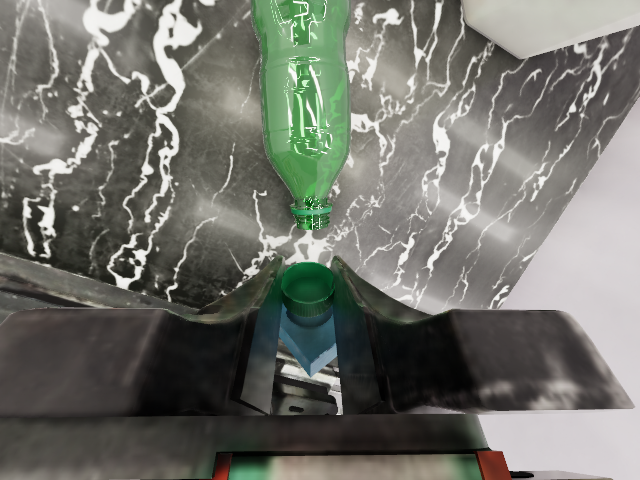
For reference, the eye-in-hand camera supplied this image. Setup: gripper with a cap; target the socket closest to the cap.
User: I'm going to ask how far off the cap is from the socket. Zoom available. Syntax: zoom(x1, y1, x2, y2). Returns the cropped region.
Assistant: zoom(230, 220, 400, 390)
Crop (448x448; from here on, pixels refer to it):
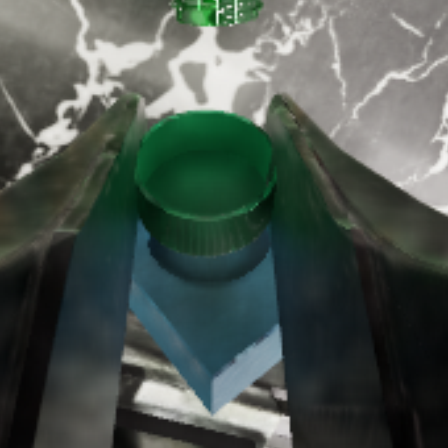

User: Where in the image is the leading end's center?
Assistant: (206,200)

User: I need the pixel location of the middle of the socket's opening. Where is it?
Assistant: (209,228)

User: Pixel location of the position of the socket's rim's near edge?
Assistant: (209,284)

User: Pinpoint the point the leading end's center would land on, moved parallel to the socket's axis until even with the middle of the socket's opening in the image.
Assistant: (206,294)

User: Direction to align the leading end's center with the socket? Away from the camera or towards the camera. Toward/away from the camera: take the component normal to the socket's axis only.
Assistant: away

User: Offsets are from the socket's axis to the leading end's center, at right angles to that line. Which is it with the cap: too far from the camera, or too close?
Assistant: Too close to the camera, 20 mm.

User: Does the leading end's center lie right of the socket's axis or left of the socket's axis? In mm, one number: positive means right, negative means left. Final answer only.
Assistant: -1

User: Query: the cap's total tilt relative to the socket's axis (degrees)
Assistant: 2 degrees
